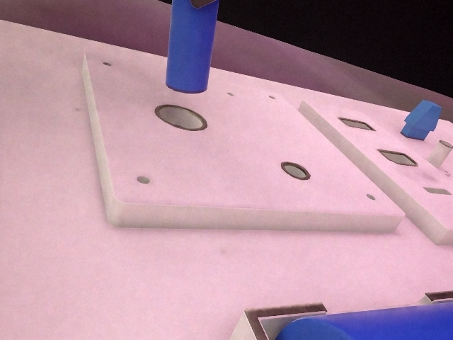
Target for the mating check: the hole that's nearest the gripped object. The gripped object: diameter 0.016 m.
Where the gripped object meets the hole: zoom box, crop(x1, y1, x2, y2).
crop(90, 0, 290, 200)
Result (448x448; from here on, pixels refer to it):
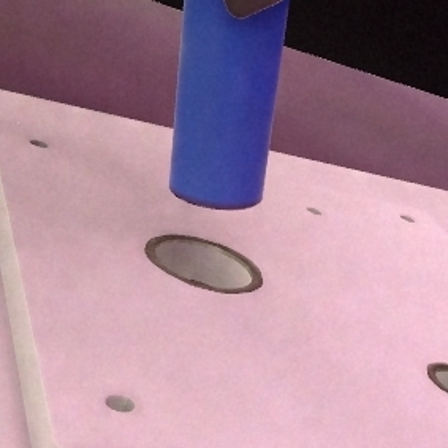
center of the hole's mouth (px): (204, 263)
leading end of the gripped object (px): (215, 194)
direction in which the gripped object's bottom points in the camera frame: [-0.15, 0.86, 0.49]
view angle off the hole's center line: 67 deg
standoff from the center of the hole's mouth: 13 mm
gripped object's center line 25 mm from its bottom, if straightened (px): (259, 47)
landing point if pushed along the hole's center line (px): (195, 260)
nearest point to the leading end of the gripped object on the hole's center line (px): (225, 197)
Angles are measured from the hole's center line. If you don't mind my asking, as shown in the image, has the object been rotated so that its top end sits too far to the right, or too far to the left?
Its top end sits 10° too far to the left.
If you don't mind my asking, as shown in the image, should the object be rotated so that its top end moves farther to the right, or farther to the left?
Its top end should move 10° farther to the right.
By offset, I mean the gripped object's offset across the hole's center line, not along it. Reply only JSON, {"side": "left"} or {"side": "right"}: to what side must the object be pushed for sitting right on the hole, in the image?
{"side": "right"}
